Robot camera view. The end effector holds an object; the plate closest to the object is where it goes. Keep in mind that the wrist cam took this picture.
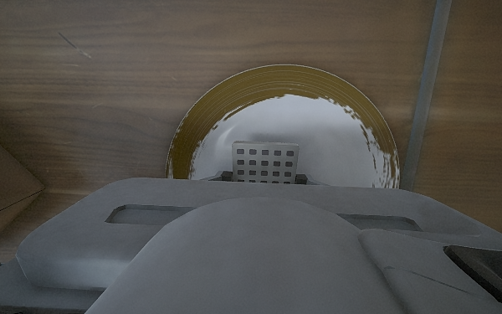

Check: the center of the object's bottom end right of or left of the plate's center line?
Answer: Left
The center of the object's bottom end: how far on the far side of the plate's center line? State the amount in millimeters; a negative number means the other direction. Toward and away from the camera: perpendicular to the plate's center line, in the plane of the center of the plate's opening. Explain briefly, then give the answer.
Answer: Leading end at (263, 180), plate at (281, 191)
Gap along the axis ≈ 23.1 mm
Pushed straight in, it lands at (263, 175)
Its miss has a component of 19.1 px toward the camera
Scale that way ≈ 0.86 px/mm
Offset = 19.1 / 0.86 = 22.2 mm
Answer: -22.2
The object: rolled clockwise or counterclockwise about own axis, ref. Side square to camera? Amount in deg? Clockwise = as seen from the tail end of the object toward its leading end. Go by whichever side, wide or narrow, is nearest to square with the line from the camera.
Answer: Clockwise, 1 degree
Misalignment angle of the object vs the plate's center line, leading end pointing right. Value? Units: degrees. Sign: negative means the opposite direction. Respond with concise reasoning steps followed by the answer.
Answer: Leading end at (263, 180)
10 mm back along its center line: (263, 186)
If it were straight, that would be at (263, 183)
The difference has a component of 0.6 px left
At about 1.07 px/mm, that's 0.6 / 1.07 = 0.6 mm
Its tail end leans asin(0.6 / 10) = 3° that way, so its leading end points right
Answer: 3
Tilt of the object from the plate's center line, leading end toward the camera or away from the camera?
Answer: Toward
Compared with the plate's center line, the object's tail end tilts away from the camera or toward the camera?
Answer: Away
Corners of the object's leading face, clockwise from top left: (233, 140), (297, 142), (288, 214), (235, 212)
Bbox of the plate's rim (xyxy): [167, 67, 397, 287]
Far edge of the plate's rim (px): (297, 286)
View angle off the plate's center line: 20 degrees
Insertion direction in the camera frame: [0.01, -0.21, 0.98]
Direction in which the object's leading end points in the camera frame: [0.03, -0.43, 0.90]
